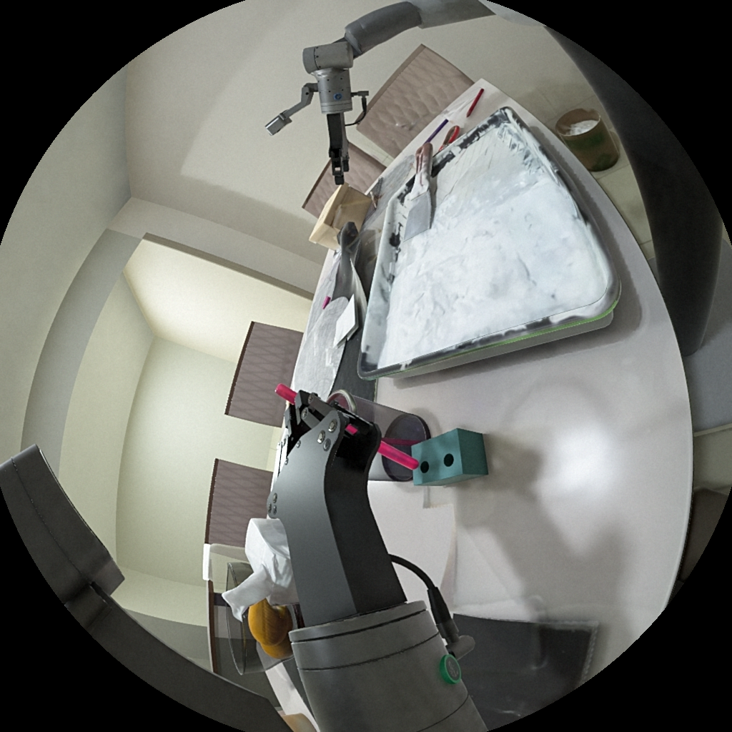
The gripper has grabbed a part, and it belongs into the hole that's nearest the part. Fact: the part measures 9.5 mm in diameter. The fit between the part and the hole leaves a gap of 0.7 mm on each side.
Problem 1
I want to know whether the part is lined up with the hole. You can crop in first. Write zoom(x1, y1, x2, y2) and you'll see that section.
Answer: zoom(380, 400, 480, 500)
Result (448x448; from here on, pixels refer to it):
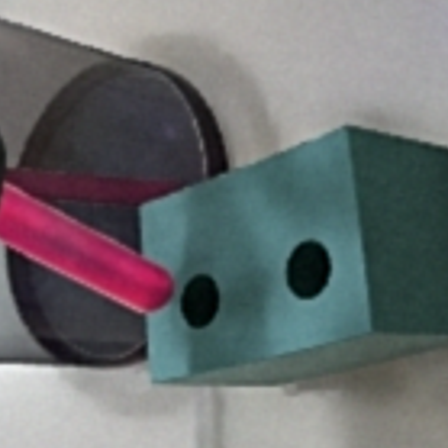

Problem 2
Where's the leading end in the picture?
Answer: (162, 294)

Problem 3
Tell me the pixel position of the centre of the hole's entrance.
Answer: (199, 301)

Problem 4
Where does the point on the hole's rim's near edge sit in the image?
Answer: (219, 303)

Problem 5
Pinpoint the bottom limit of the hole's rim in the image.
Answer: (196, 329)

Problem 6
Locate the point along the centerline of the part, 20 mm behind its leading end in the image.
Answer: (82, 253)

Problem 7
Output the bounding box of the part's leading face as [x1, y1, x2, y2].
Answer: [146, 273, 177, 315]

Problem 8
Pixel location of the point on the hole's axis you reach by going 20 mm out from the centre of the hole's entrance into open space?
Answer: (122, 294)

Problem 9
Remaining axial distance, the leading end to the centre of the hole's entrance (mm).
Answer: 7.4 mm

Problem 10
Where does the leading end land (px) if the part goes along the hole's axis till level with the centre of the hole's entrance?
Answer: (189, 296)

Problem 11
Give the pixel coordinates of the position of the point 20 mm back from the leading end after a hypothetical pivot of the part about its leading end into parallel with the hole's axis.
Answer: (81, 285)

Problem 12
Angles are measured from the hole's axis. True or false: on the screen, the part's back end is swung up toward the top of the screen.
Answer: True

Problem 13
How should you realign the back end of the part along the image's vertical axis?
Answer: Tilt it down

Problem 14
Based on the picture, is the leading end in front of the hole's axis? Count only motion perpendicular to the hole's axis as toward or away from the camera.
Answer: No

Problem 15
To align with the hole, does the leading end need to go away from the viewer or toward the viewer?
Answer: Toward

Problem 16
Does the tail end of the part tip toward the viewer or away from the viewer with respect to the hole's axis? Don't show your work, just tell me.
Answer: Away

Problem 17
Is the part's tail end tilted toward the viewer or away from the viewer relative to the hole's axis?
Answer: Away
